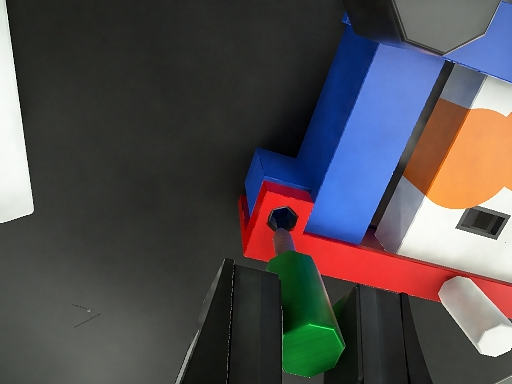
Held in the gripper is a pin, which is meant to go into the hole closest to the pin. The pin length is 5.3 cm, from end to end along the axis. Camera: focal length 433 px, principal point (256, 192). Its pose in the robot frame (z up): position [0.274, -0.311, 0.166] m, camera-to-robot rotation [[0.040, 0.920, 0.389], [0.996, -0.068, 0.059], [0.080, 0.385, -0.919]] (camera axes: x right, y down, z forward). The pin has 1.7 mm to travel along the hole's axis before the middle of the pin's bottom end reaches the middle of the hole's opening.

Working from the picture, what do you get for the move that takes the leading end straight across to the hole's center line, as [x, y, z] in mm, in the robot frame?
[-3.2, 0.9, 0.0]
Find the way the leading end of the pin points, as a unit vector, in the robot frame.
[0.01, 0.02, -1.00]
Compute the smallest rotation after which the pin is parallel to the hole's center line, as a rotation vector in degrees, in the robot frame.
[-1, 1, 0]
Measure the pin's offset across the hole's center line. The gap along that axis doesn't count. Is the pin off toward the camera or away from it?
away
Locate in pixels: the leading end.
(280, 231)
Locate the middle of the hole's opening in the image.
(282, 219)
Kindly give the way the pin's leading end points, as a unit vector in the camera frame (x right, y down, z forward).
[-0.06, -0.38, 0.92]
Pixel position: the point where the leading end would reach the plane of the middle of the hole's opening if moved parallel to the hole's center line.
(279, 229)
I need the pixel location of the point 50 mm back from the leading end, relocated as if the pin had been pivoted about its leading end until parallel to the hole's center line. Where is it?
(312, 343)
